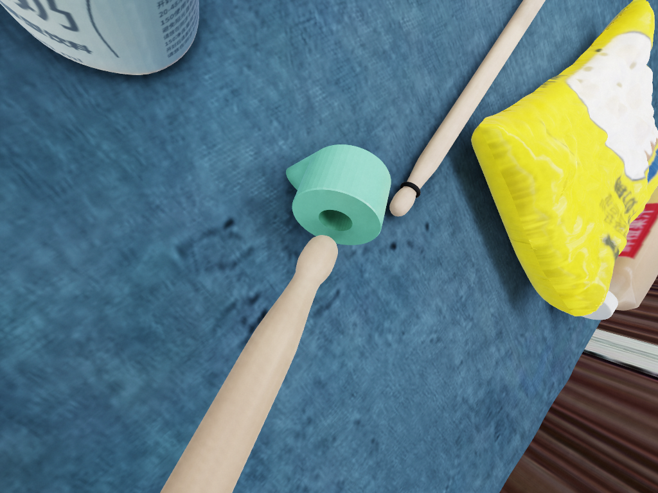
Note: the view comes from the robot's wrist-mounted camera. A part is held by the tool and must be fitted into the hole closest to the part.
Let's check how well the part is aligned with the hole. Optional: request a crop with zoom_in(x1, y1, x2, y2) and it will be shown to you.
zoom_in(180, 160, 410, 390)
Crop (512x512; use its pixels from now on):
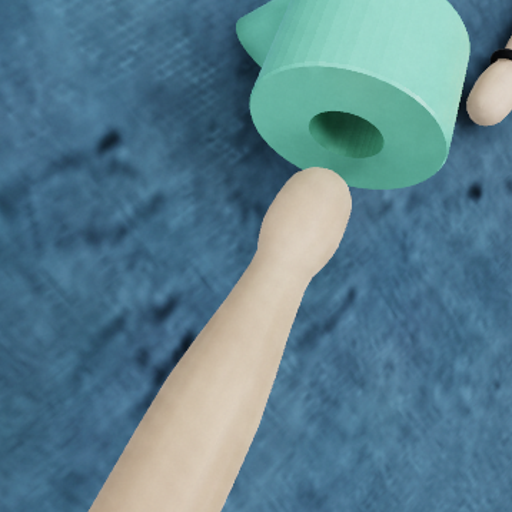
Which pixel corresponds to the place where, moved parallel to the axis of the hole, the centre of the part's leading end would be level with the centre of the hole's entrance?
[341, 139]
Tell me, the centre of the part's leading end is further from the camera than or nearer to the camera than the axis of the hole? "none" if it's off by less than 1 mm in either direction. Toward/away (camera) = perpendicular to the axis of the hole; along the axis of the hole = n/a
Further
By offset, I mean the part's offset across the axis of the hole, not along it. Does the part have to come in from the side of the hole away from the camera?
Yes
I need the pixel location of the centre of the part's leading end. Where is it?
[329, 177]
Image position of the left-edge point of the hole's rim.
[308, 123]
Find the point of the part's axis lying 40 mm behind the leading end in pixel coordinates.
[223, 381]
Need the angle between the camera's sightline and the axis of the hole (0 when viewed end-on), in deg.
57 degrees
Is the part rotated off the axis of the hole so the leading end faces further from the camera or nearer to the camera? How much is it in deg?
Further, 8 degrees
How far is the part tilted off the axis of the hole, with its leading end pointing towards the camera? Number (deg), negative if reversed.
-8
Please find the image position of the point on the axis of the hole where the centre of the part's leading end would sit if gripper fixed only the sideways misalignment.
[333, 174]
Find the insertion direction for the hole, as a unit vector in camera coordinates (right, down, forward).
[0.26, -0.85, 0.46]
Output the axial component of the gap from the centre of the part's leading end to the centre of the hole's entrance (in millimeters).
8.5 mm
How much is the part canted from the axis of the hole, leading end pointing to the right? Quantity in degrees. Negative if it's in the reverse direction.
8
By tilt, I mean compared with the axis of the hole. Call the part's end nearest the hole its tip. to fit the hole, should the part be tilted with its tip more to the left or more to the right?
left
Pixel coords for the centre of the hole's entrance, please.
[346, 135]
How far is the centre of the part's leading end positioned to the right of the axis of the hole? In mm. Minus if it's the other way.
-0.6
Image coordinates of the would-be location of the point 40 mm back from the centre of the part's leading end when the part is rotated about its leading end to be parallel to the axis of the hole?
[256, 403]
